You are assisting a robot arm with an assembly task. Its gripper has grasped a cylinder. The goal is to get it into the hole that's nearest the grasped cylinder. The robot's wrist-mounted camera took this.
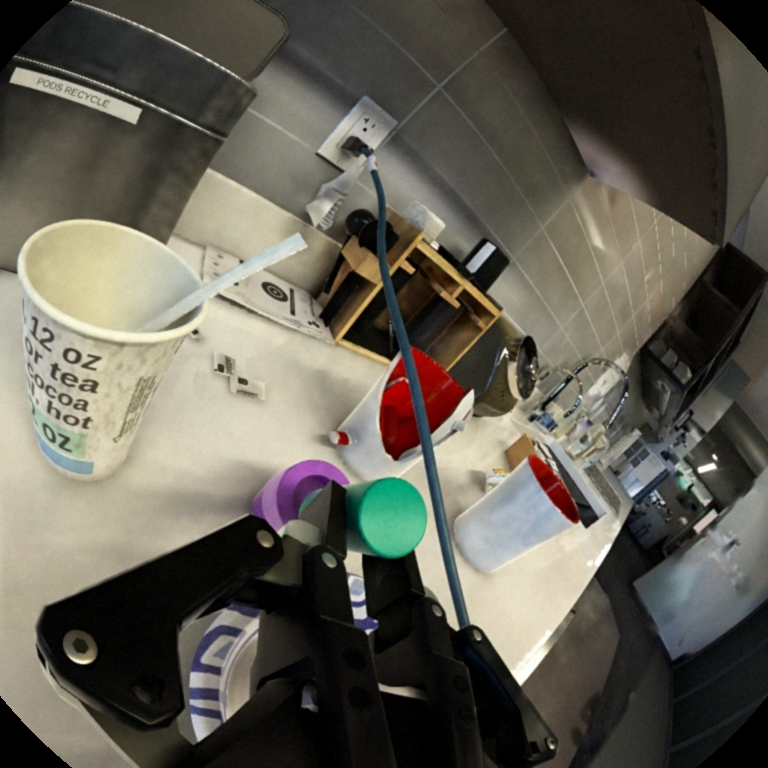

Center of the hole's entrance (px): (317, 500)
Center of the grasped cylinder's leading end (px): (325, 517)
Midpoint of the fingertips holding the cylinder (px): (356, 522)
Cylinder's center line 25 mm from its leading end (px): (348, 517)
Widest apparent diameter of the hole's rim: 53 px
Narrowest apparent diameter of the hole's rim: 49 px
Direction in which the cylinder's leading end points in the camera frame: [-0.53, 0.33, 0.78]
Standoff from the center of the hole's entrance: 21 mm
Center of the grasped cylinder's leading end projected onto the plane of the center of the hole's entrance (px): (310, 517)
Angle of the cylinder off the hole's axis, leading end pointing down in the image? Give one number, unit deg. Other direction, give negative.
-1
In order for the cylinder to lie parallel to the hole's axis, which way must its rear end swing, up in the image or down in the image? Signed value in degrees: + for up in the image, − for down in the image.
1
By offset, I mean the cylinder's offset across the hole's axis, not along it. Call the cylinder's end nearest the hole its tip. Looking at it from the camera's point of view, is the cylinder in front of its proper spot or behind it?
front
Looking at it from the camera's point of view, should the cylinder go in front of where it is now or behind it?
behind
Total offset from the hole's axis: 10 mm
